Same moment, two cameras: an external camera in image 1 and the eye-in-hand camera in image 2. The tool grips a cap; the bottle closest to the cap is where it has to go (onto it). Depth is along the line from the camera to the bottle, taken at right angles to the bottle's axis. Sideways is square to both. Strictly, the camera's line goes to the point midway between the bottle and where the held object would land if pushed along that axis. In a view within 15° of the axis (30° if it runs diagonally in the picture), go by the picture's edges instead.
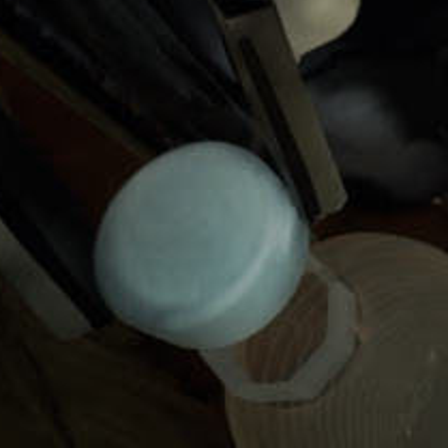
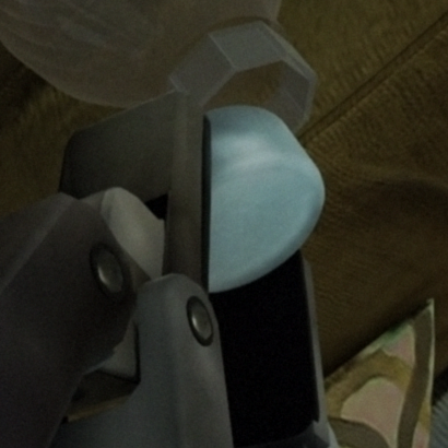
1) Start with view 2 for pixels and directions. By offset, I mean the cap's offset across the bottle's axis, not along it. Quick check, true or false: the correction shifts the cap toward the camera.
True
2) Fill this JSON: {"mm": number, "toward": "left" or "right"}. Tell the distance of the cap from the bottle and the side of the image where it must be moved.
{"mm": 11.6, "toward": "right"}
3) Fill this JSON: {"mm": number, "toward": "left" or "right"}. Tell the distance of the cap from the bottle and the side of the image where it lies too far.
{"mm": 11.6, "toward": "left"}
